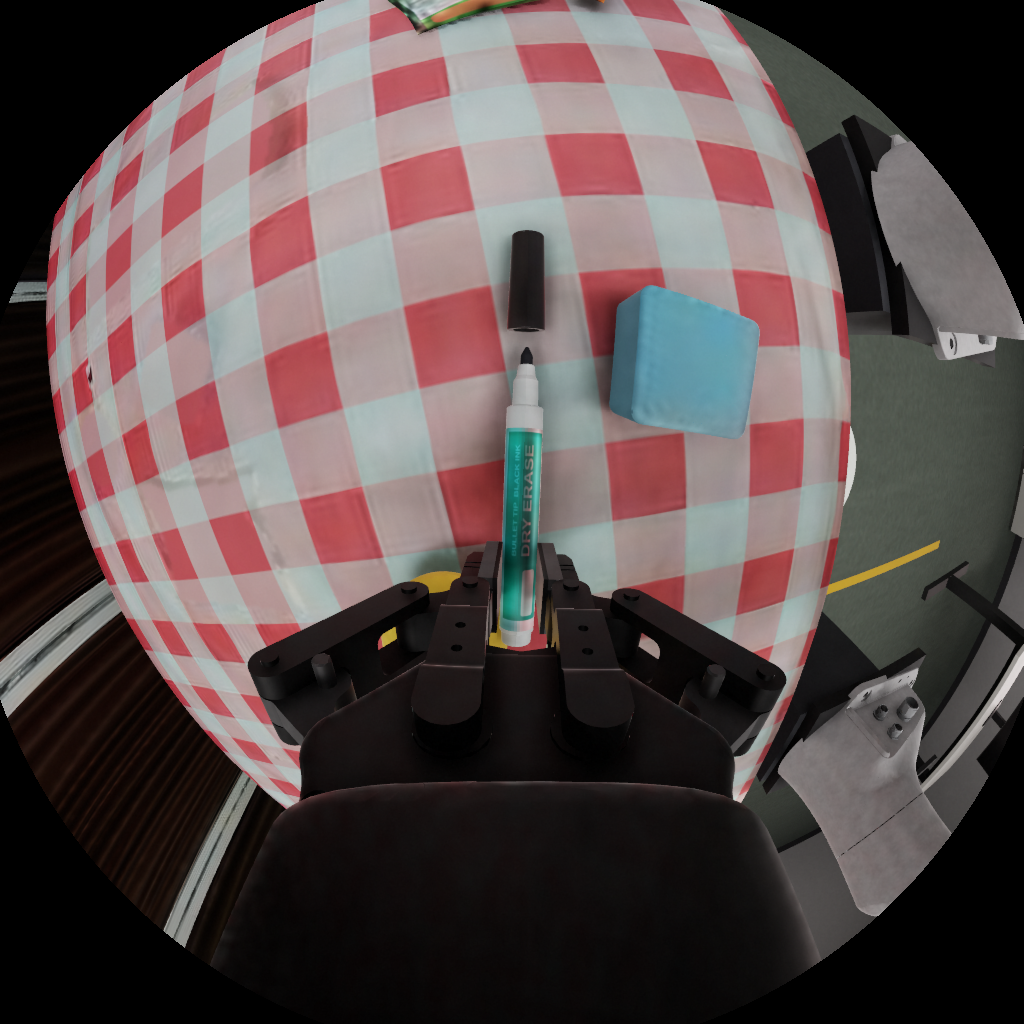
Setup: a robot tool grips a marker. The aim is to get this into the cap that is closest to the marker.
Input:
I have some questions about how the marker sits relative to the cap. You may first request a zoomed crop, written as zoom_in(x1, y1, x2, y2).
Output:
zoom_in(470, 310, 580, 420)
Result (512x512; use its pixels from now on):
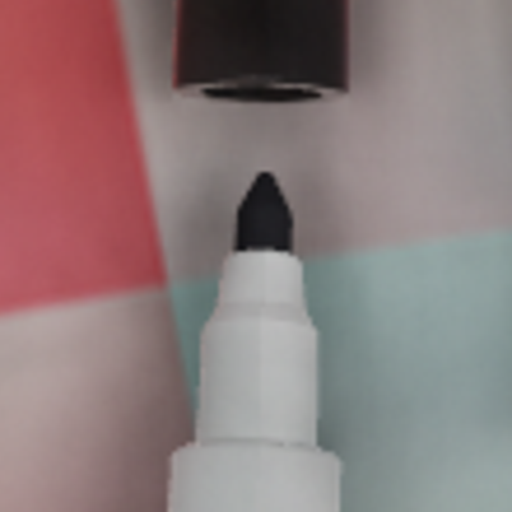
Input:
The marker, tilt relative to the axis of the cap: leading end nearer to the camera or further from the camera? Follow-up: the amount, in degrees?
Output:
further, 14.2°
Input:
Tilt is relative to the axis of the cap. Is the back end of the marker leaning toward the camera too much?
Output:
Yes
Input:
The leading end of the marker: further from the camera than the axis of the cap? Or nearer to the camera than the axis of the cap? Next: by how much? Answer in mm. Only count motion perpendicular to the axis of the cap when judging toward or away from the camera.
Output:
Hard to tell from this view: probably between 6.0 mm nearer and 10.0 mm further. A closer look or another angle would help.
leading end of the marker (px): (265, 173)
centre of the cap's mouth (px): (261, 93)
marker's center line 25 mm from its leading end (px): (256, 440)
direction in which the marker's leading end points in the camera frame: [0.04, -0.99, -0.11]
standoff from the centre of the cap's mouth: 7.8 mm
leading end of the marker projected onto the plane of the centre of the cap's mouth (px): (267, 89)
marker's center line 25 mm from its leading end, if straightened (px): (258, 443)
